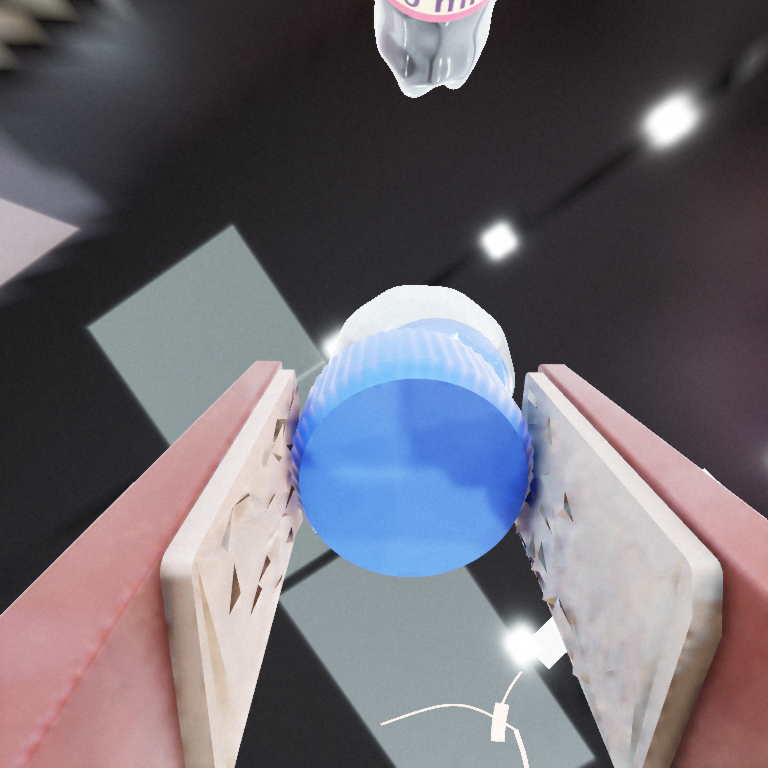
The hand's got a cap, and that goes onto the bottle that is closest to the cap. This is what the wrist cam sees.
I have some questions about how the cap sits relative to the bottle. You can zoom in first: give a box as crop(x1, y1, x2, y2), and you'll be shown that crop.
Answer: crop(220, 240, 630, 650)
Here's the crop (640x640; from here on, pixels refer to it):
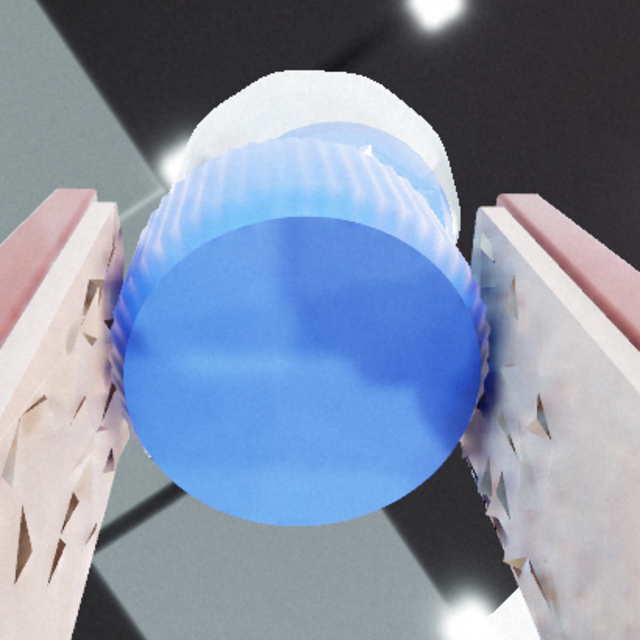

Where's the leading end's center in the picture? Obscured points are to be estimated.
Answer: (291, 292)

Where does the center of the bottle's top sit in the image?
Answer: (346, 250)

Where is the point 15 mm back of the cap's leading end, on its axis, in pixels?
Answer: (301, 376)

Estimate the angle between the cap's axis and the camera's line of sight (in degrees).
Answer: 26°

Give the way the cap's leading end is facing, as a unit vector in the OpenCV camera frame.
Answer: [-0.01, -0.35, 0.94]

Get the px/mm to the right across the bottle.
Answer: 8.6

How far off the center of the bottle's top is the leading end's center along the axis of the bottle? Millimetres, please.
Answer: Hard to tell from nearly end-on: roughly 11 to 22 mm. A side view would help.

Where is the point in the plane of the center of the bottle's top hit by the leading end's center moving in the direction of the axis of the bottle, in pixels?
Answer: (288, 270)

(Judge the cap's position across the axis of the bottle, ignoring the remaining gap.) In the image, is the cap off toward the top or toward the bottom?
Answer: Bottom

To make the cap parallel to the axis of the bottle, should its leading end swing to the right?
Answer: Yes

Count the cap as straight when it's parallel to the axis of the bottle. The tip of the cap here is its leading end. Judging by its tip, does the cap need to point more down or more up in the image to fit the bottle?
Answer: down

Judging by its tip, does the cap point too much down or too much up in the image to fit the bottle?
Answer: up
